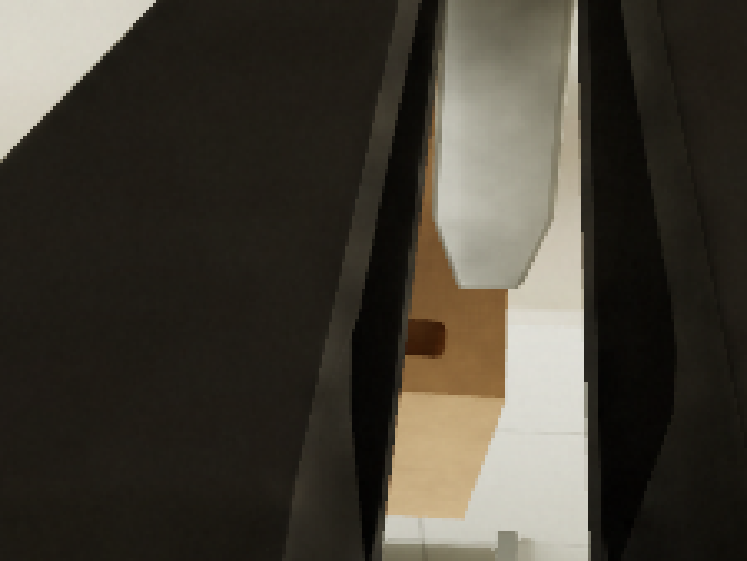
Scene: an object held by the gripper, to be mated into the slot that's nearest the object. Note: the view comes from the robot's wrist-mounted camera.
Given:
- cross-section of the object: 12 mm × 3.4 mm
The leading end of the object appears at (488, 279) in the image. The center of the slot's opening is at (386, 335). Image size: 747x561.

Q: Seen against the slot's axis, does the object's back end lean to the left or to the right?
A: Left
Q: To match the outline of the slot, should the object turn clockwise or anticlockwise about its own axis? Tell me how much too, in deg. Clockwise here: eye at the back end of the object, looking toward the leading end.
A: Clockwise, 1°
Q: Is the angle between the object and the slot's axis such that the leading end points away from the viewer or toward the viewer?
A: Toward
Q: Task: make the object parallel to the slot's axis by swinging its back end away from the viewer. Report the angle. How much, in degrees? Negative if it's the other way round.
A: -10
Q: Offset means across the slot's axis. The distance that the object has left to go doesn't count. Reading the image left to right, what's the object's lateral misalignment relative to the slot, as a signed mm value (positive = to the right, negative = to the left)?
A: +8.8 mm
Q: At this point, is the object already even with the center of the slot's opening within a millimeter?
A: No
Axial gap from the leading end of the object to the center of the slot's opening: 16.0 mm
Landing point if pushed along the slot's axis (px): (468, 348)
